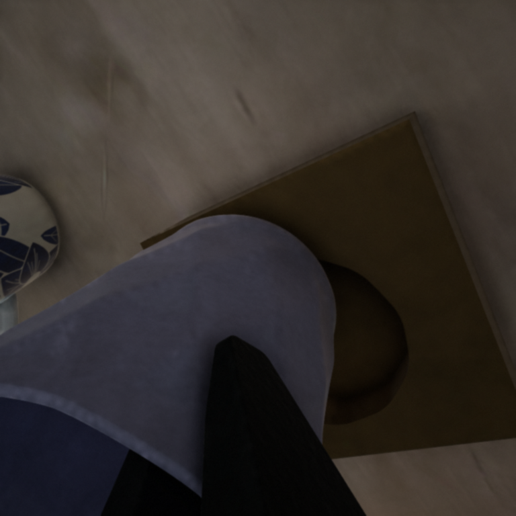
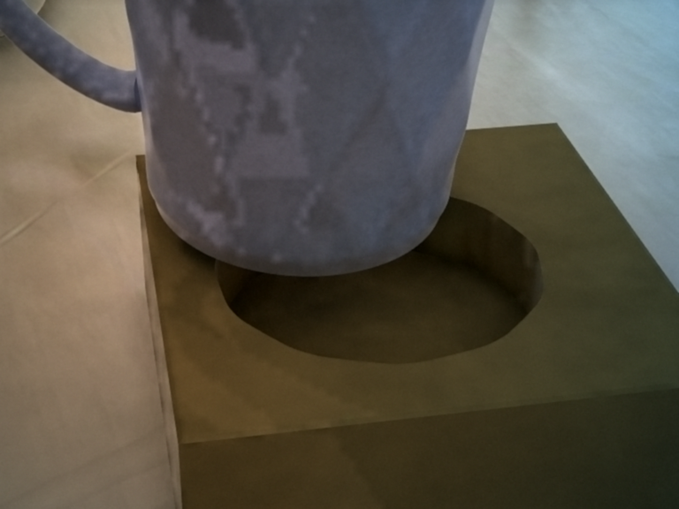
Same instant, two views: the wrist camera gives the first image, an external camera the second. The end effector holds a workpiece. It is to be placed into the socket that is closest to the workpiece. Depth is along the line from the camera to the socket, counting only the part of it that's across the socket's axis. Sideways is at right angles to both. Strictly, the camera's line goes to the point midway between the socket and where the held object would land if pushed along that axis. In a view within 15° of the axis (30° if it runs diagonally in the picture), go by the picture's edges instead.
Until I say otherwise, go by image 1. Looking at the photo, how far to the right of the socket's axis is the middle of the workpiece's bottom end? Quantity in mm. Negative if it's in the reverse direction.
-30.2

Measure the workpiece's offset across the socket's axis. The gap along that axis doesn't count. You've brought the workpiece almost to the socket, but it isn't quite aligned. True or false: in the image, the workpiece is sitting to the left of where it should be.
True

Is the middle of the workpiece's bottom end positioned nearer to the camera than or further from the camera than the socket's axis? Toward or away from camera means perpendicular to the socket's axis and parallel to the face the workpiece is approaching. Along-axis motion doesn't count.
Nearer

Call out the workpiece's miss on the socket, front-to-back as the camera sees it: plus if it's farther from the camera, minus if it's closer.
-4.5 mm

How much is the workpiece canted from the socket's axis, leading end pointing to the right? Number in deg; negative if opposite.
-5

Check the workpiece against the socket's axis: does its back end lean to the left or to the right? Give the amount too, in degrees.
5° right

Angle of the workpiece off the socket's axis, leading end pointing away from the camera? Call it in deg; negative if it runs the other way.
-1
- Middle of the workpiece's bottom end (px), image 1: (243, 300)
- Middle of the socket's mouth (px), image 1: (308, 346)
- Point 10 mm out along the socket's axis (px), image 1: (302, 360)
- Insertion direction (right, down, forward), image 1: [0.35, -0.35, 0.87]
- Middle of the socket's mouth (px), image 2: (379, 265)
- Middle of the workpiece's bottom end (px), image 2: (298, 189)
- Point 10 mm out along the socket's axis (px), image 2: (380, 227)
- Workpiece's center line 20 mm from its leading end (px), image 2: (302, 115)
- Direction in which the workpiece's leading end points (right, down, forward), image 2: [-0.06, 0.80, 0.59]
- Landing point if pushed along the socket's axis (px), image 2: (298, 209)
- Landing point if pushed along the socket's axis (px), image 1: (248, 293)

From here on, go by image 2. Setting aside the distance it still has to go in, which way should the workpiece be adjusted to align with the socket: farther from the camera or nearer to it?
Nearer

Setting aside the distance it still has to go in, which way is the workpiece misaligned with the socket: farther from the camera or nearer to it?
Farther
